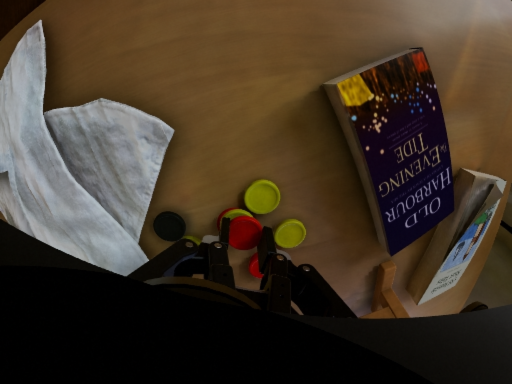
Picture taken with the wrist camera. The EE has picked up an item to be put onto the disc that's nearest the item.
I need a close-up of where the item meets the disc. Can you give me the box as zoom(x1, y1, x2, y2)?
zoom(200, 180, 300, 280)
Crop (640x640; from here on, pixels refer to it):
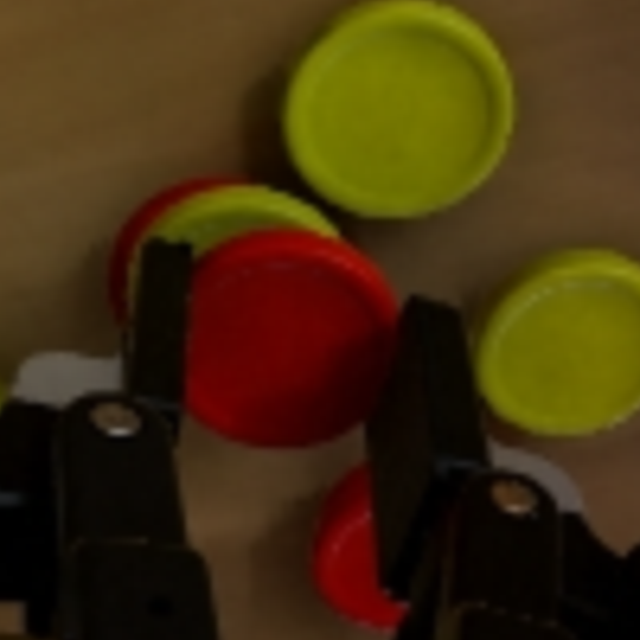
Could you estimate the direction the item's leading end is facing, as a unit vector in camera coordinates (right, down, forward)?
[-0.06, -0.37, 0.93]
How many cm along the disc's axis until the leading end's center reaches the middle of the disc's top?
1.00 cm
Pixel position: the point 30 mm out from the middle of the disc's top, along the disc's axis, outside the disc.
(246, 437)
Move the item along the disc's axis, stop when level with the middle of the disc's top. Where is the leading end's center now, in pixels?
(277, 290)
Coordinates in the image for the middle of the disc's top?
(241, 303)
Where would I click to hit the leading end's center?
(280, 331)
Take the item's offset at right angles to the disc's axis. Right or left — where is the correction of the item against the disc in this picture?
Left
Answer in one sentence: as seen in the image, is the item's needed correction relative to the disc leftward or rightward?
Its needed correction is leftward.
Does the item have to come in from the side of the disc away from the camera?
No
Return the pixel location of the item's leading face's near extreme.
(275, 224)
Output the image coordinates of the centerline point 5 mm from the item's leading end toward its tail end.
(281, 351)
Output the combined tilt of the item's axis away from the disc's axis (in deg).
4
